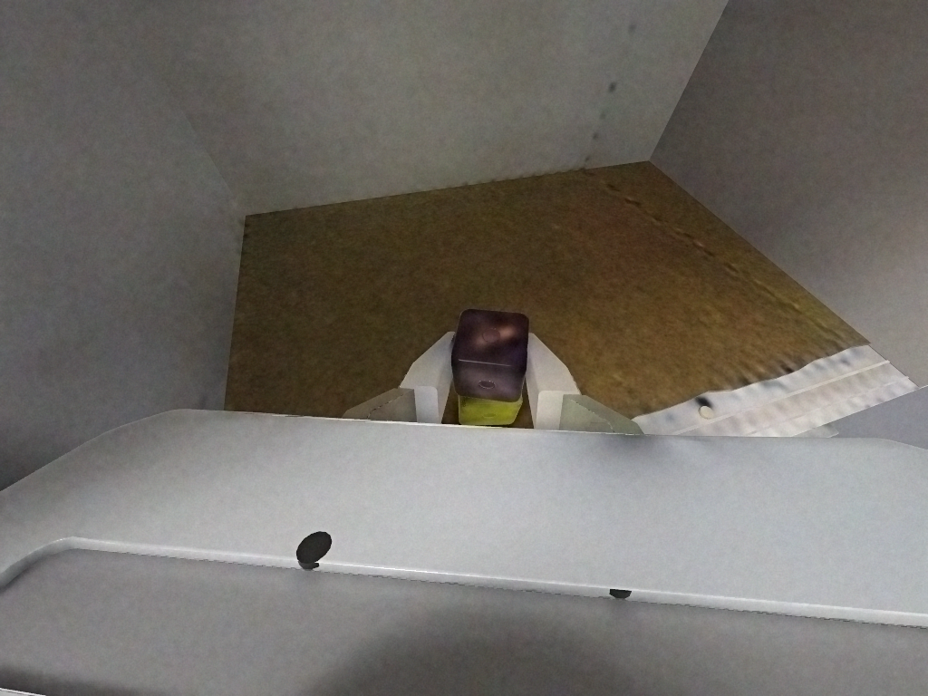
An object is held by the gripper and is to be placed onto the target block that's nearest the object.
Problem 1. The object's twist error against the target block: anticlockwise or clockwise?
The twist error is clockwise.
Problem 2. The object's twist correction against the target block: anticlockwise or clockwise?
The twist correction is anticlockwise.
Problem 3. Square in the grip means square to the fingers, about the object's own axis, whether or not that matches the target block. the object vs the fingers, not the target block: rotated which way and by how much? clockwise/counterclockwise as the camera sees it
clockwise, 5°
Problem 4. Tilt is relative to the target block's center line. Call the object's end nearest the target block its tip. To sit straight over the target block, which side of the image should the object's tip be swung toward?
Left
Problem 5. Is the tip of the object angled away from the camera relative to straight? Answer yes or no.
no
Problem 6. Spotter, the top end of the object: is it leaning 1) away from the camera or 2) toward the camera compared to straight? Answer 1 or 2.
1
